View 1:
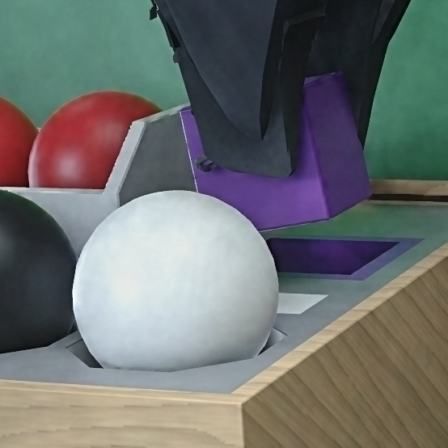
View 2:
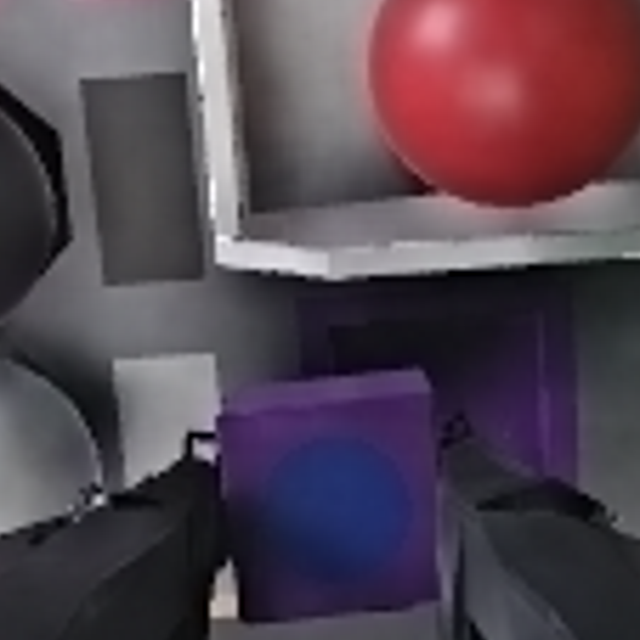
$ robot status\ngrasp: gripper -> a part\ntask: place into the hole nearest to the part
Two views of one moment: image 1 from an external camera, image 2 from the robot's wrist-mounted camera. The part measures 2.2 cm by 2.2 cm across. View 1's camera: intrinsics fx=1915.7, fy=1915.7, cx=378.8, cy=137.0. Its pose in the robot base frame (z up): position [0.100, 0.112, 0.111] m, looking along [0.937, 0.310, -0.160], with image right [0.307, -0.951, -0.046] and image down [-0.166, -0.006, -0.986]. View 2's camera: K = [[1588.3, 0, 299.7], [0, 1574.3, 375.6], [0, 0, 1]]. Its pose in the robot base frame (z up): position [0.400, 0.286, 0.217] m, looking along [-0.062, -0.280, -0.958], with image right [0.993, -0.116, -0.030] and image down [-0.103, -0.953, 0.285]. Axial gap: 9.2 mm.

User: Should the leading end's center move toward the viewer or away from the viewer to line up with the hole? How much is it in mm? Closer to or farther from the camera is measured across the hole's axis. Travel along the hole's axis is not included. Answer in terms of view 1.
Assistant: away, 12.3 mm
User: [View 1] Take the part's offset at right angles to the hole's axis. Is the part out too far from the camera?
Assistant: No
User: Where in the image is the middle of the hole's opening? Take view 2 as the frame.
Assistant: [440, 420]
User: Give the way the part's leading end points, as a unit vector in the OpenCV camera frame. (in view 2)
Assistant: [0.03, -0.11, 0.99]
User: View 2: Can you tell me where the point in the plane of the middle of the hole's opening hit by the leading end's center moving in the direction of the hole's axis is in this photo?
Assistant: [338, 446]
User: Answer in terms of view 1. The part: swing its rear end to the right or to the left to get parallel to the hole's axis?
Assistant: right
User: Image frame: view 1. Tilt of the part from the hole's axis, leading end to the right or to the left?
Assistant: right
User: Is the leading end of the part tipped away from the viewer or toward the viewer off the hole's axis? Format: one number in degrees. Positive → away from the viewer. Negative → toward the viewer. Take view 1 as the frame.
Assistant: -5
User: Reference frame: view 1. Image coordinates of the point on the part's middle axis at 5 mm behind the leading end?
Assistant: [285, 189]
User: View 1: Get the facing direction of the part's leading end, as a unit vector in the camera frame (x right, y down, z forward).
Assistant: [0.20, 0.98, 0.08]
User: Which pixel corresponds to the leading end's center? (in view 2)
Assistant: [337, 472]
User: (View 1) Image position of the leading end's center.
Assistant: [291, 218]
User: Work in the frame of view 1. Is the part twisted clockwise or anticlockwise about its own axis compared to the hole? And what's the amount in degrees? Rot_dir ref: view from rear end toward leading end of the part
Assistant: anticlockwise, 3°
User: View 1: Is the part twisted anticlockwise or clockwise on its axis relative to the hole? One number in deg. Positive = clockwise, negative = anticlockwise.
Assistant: -3
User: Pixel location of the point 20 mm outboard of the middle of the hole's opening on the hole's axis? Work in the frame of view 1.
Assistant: [302, 141]
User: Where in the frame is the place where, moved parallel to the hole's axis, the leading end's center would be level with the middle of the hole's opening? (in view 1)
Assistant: [294, 272]
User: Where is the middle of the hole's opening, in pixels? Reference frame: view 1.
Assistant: [308, 255]
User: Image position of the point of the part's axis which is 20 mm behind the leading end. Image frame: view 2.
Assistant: [336, 506]
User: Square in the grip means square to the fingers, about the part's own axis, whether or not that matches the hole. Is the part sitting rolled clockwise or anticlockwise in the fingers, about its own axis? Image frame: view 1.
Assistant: anticlockwise
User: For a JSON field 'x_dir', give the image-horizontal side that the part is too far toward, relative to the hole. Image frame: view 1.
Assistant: left
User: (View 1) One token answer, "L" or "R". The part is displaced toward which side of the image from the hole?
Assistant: L
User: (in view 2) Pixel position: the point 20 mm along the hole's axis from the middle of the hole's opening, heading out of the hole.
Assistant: [450, 478]
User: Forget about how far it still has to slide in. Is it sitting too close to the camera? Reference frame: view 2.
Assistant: No
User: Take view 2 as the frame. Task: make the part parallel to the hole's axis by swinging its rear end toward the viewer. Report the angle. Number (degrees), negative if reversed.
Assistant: -10
